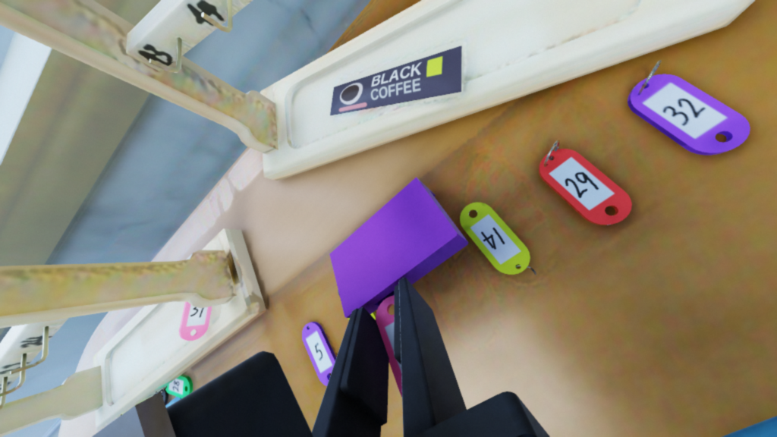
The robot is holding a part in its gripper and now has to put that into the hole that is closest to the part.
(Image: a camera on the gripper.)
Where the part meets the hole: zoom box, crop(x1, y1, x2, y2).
crop(350, 250, 450, 350)
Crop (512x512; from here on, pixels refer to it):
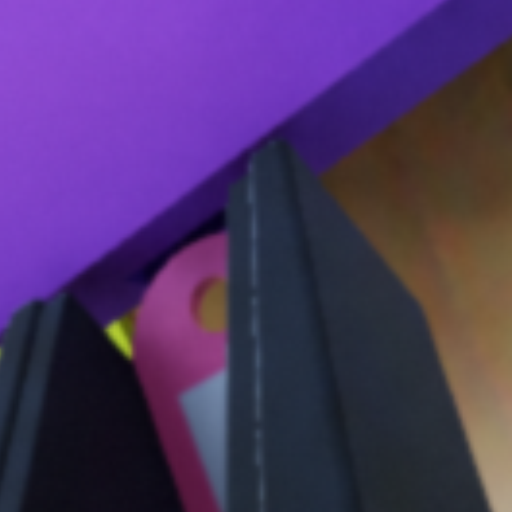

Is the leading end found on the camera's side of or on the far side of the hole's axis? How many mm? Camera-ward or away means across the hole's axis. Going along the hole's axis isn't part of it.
Camera's side, 1.0 mm

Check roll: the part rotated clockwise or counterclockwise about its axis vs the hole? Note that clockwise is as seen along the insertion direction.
Clockwise

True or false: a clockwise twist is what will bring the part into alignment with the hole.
False

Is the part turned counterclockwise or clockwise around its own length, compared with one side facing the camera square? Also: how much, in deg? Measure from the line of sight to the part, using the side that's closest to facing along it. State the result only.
Counterclockwise, 14 degrees
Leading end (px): [195, 247]
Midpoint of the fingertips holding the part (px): [215, 315]
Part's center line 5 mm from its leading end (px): [214, 292]
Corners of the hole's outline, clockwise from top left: [123, 281], [280, 166], [302, 172], [148, 284]
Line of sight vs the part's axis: 70 degrees
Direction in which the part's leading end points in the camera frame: [-0.38, -0.71, 0.60]
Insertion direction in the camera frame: [-0.35, -0.70, 0.62]
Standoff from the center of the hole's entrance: 1.6 mm
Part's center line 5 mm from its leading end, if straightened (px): [213, 292]
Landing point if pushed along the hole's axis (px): [190, 232]
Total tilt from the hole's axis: 2 degrees
